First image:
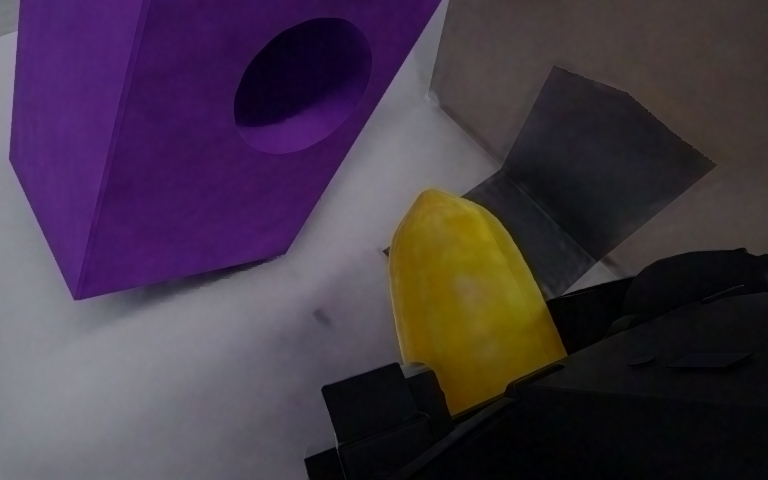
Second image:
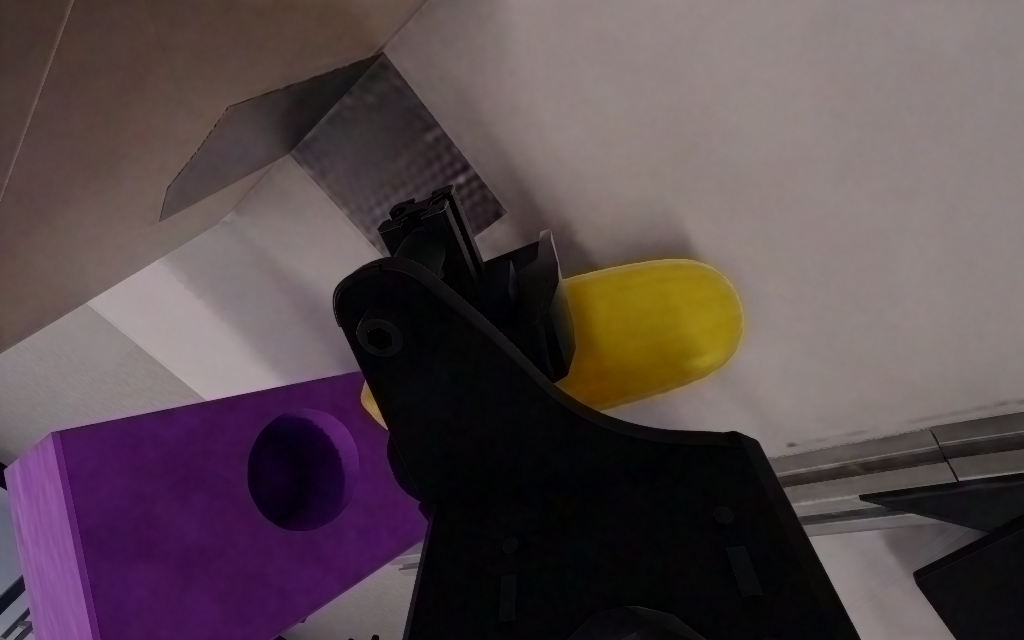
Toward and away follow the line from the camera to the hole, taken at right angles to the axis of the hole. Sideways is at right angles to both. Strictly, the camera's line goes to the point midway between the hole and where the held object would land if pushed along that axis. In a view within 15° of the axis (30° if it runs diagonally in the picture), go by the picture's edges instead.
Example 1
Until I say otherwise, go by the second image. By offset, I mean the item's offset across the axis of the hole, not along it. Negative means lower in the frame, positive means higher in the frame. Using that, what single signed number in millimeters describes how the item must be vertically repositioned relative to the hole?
-12 mm
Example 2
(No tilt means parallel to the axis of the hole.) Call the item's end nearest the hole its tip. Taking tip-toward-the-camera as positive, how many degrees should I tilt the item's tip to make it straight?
-24 degrees
